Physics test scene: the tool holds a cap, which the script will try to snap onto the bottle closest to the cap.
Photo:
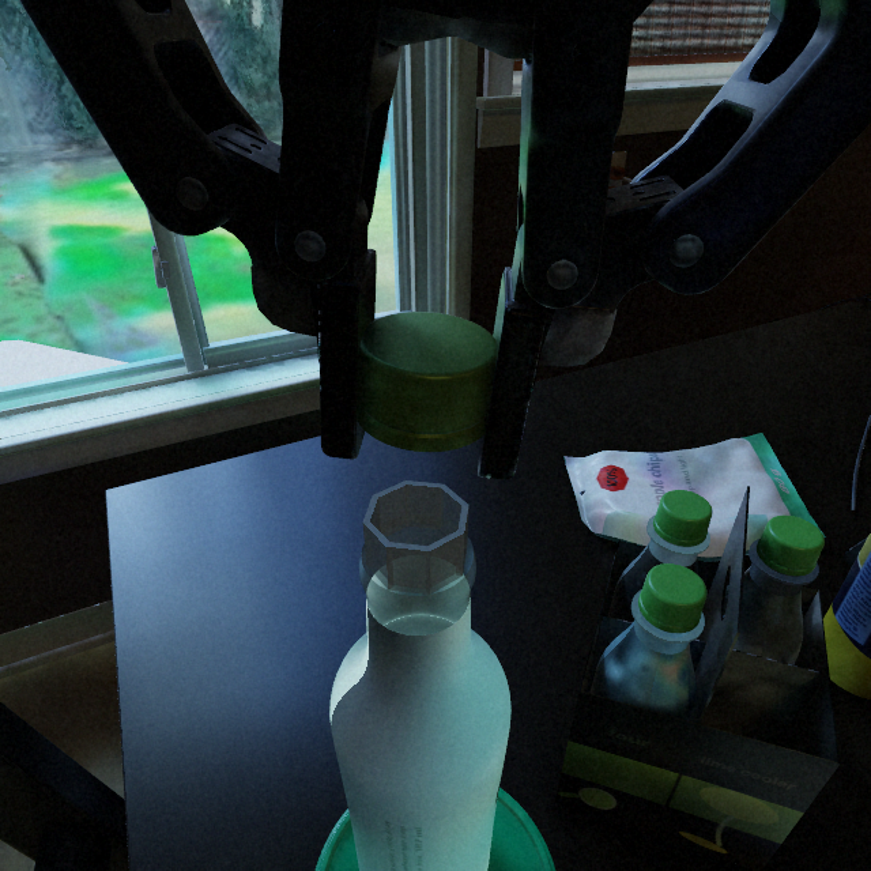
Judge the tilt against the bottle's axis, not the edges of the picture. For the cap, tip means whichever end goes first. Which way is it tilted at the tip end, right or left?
left

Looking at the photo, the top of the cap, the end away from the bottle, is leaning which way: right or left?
right

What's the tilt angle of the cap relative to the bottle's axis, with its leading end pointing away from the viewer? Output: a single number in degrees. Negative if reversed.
1

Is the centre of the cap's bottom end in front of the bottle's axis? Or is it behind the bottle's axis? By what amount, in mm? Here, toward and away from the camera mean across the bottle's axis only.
8.7 mm behind

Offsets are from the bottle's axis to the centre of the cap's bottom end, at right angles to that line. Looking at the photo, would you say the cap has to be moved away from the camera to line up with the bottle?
No
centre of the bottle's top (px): (416, 513)
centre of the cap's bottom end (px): (423, 411)
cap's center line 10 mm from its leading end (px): (426, 368)
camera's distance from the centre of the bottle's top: 13.0 cm
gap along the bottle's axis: 19.3 mm
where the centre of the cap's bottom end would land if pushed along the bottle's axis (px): (424, 486)
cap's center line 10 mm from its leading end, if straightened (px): (422, 367)
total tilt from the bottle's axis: 5 degrees
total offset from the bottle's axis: 8.9 mm
